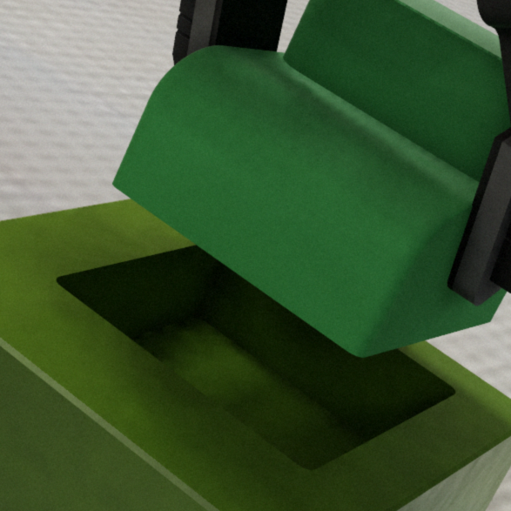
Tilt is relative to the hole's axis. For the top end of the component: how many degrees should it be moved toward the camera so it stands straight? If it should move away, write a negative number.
+4°
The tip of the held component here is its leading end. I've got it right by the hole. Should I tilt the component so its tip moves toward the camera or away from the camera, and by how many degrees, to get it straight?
Tip away from the camera, 4°
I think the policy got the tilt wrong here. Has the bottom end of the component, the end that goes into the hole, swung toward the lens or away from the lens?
toward
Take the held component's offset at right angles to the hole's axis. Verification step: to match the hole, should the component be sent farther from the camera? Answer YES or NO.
NO
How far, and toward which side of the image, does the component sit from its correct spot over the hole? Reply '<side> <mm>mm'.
right 1mm
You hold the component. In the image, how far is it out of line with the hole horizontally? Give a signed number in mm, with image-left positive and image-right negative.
-1 mm
